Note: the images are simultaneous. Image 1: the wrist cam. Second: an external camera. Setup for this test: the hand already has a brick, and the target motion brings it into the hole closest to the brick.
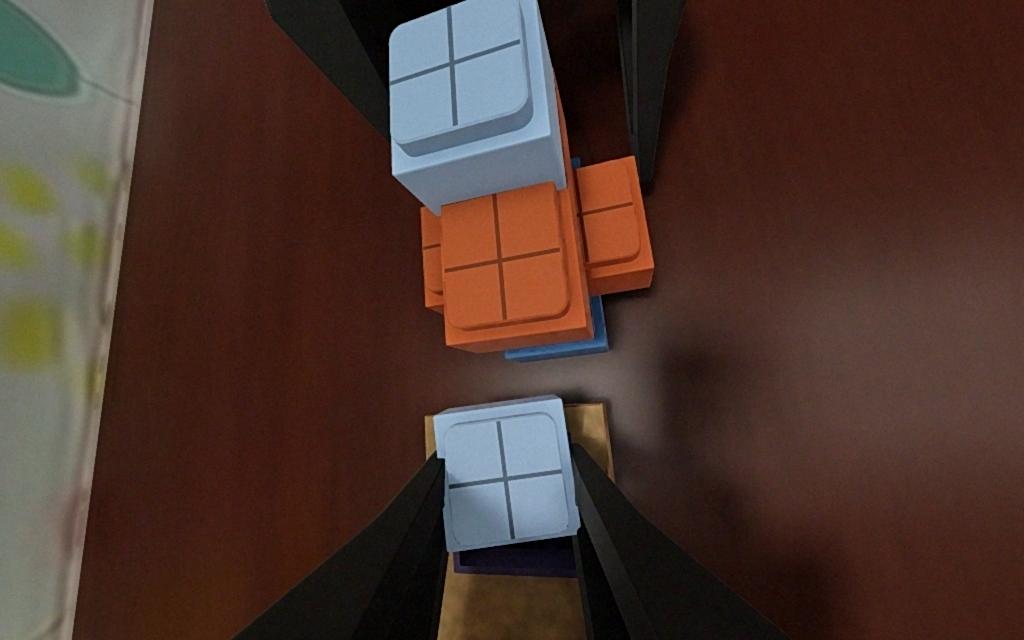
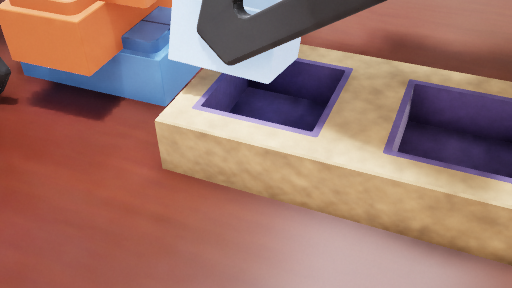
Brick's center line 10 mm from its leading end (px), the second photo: (240, 26)
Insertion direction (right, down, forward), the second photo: [0.02, 0.78, 0.63]
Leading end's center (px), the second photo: (236, 58)
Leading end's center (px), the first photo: (507, 457)
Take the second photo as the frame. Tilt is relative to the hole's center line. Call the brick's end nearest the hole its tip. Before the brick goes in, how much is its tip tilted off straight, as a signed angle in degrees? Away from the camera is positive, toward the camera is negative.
-13°
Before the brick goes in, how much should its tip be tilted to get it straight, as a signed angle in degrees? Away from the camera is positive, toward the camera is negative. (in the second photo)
+13°
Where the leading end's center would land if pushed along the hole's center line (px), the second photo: (237, 76)
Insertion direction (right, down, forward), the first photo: [0.27, 0.17, 0.95]
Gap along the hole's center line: 6.5 mm
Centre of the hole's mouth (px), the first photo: (511, 502)
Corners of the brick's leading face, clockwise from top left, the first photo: (446, 408), (553, 394), (570, 507), (458, 522)
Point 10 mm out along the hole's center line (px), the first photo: (501, 512)
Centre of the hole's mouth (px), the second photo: (276, 87)
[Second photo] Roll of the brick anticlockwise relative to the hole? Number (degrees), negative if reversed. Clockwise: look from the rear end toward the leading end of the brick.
3
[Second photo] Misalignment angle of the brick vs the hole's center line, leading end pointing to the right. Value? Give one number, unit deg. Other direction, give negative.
-9
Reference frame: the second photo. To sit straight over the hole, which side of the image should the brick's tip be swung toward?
Right
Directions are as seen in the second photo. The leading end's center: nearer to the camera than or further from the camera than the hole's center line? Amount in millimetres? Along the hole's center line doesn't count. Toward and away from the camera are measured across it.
7.1 mm further
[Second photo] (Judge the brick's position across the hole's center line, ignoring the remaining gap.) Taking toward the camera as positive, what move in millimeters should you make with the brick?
7.1 mm
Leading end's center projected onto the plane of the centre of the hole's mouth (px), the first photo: (513, 453)
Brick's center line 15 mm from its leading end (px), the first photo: (506, 469)
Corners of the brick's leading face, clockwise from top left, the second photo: (167, 59), (210, 37), (297, 57), (268, 84)
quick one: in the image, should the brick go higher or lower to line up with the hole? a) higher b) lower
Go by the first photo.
b
